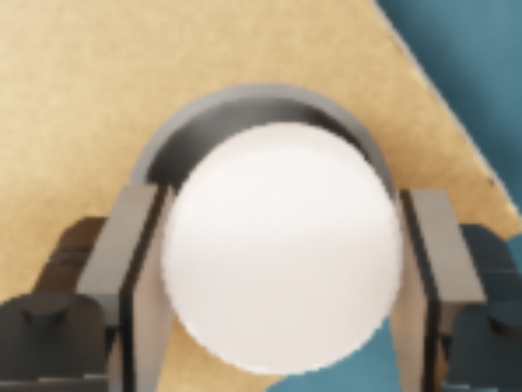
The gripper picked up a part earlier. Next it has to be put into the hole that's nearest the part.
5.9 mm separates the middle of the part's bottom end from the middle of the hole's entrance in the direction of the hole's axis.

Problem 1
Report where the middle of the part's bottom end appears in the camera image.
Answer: [281, 228]
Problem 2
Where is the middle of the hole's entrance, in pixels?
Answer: [259, 210]
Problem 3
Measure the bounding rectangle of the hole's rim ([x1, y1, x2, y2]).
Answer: [139, 96, 381, 319]
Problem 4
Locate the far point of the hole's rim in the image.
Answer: [259, 319]
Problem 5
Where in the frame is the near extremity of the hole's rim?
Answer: [260, 94]
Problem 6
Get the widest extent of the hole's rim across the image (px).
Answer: 242 px
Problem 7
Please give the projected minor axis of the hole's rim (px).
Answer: 222 px
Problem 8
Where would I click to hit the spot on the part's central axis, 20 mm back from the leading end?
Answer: [280, 260]
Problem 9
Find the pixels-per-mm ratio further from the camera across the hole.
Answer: 6.0
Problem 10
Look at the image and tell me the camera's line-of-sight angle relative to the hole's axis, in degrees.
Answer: 23°
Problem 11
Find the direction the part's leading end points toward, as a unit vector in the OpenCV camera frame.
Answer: [0.03, -0.11, 0.99]
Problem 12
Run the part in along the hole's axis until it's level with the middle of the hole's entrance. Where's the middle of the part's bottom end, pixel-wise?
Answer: [280, 212]
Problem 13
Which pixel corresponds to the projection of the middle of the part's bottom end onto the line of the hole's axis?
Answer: [259, 226]
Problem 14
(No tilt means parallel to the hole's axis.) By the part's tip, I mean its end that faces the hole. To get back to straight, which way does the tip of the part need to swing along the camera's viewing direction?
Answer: Toward the camera
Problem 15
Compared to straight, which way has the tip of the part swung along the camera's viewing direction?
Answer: Away from the camera
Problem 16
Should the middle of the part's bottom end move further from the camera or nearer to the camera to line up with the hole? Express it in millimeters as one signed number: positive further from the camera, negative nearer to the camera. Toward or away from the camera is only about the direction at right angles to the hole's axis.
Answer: -0.3
